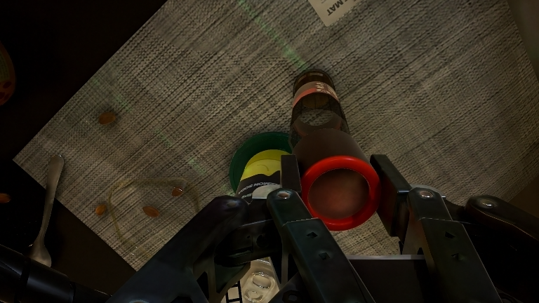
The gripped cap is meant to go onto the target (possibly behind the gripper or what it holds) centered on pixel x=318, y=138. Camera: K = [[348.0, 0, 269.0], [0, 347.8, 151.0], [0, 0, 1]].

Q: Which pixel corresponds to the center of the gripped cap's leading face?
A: (325, 162)

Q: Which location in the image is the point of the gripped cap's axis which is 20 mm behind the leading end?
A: (331, 179)

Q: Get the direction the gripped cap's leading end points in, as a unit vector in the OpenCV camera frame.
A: [0.01, -0.39, 0.92]

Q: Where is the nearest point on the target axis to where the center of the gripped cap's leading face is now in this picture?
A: (318, 141)

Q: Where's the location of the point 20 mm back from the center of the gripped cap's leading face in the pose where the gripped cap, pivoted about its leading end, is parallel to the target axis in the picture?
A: (327, 180)

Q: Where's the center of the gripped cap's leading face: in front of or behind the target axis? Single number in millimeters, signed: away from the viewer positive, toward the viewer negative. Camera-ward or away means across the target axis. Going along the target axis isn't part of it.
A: 12

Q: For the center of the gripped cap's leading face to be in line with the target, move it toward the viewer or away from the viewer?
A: toward

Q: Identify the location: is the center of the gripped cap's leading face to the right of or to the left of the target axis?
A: right

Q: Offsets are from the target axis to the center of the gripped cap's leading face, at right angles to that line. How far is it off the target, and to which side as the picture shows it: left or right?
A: 3 mm to the right

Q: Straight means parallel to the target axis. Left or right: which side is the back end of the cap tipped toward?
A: Right
